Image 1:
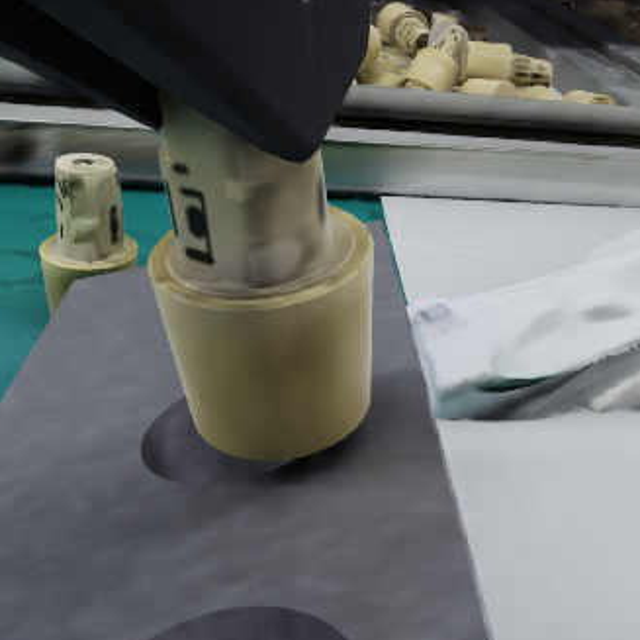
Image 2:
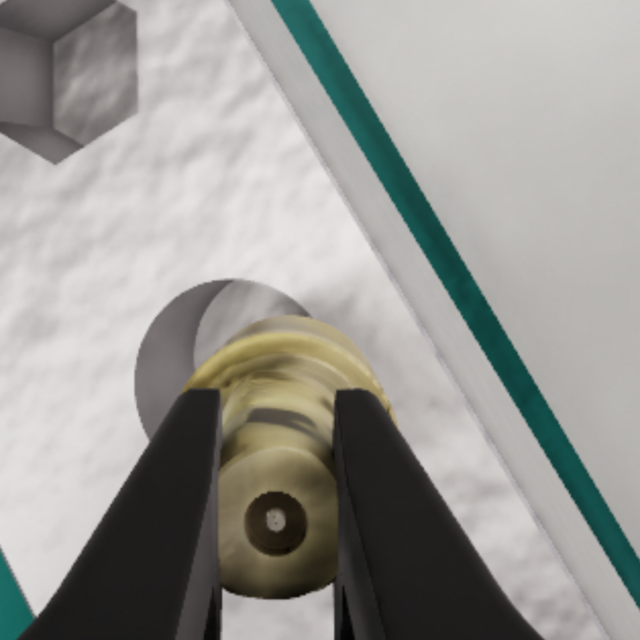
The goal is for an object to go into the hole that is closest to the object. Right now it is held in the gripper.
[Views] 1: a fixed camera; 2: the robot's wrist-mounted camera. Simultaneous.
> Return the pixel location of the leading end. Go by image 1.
(282, 402)

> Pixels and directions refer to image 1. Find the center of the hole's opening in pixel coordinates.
(243, 420)

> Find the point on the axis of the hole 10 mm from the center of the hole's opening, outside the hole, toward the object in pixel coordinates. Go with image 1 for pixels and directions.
(221, 346)

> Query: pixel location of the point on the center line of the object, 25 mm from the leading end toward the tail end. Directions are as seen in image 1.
(254, 196)

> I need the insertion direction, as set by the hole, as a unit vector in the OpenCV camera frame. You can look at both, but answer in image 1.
[0.17, 0.89, 0.43]

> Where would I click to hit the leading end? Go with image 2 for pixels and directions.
(291, 406)

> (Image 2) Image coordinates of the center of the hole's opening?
(234, 386)

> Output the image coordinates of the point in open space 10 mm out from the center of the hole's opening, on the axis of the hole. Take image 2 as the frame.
(211, 400)

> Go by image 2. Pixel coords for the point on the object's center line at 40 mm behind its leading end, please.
(272, 522)

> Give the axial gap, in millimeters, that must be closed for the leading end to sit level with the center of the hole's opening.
4.1 mm

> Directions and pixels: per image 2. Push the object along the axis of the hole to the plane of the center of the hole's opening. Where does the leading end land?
(298, 400)

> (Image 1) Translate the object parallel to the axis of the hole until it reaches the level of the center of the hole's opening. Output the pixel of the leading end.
(290, 432)

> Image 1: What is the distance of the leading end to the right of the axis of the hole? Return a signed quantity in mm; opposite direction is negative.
4.8

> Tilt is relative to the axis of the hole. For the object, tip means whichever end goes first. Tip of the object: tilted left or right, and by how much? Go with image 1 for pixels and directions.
Left by 5.3°

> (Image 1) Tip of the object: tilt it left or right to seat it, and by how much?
Right by 5.3°

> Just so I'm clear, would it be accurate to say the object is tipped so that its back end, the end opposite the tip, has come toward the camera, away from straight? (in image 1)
Yes

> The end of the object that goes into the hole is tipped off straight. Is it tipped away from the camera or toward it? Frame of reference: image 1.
away

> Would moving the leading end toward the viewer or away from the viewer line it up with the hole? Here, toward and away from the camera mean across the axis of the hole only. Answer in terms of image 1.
Away

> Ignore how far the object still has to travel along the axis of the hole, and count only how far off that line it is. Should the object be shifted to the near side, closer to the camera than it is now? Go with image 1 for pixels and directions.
No

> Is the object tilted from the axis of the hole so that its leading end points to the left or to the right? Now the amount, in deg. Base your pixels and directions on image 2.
Left, 10.1°

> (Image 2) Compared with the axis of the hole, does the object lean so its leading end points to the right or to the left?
Left
